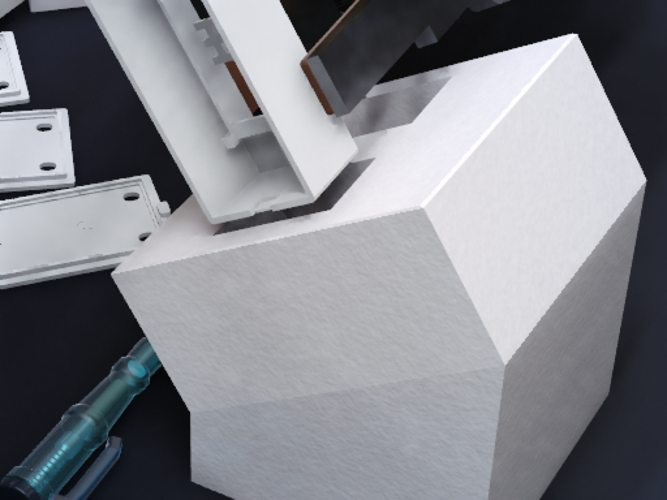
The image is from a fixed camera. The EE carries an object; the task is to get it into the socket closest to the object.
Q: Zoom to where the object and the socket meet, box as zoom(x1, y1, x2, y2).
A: zoom(150, 0, 520, 370)
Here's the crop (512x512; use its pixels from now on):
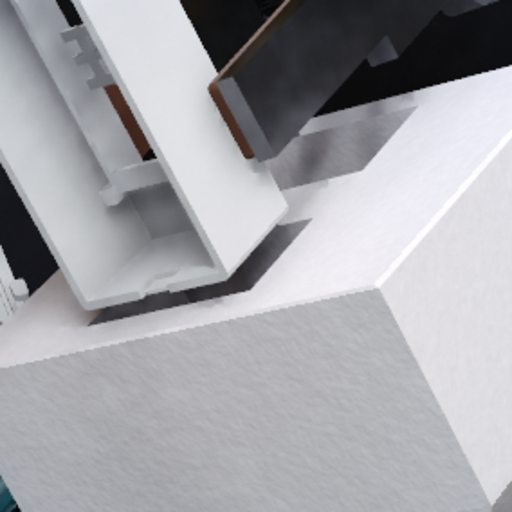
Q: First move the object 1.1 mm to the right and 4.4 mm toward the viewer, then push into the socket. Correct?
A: No. That move goes the wrong way. Twist the object 2° anticlockwise, as seen from its rear end. Move the object 1.1 mm to the right and 4.4 mm away from the viewer. Then slide it straight in.
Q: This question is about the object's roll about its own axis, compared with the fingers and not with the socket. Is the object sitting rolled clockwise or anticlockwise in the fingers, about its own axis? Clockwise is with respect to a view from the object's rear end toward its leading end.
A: clockwise
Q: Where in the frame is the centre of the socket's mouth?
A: (202, 271)
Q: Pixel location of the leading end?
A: (190, 262)
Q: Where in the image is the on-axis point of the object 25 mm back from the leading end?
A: (124, 141)
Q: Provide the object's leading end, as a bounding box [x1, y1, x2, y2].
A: [84, 213, 297, 311]
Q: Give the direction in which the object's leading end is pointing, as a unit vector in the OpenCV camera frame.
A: [0.45, 0.83, 0.31]
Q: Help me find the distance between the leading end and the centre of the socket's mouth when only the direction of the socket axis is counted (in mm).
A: 3.9
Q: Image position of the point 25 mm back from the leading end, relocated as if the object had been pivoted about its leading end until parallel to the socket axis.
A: (125, 141)
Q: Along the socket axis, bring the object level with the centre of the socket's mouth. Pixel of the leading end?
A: (200, 281)
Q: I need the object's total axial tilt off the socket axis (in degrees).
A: 1
